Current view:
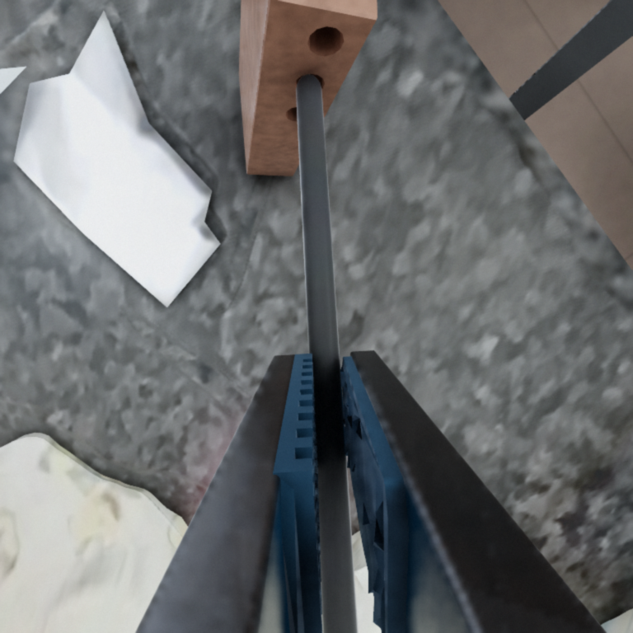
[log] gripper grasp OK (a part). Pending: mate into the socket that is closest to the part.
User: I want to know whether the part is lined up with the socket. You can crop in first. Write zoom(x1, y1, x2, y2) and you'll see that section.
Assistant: zoom(200, 20, 390, 210)
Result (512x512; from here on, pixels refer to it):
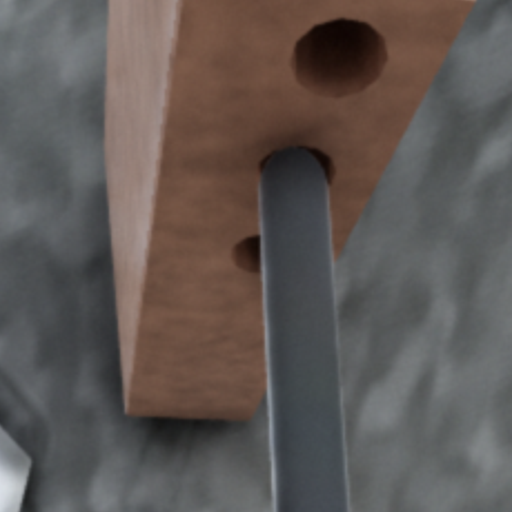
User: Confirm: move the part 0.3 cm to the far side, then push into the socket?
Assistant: Not yet. Swing the part's rear end 16 degrees to the far side, pivoting on its leading end. Then make that move, and slide it straight in.
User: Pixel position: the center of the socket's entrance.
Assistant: (295, 174)
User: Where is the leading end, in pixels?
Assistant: (292, 172)
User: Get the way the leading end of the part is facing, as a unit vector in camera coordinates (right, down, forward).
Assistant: [-0.05, -0.98, 0.18]
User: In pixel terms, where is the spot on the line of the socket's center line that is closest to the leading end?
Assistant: (296, 189)
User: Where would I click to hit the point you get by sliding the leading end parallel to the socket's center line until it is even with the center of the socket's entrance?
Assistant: (291, 156)
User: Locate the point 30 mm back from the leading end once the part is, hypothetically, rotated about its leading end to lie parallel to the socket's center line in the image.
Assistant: (308, 458)
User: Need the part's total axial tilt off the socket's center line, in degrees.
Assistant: 16 degrees
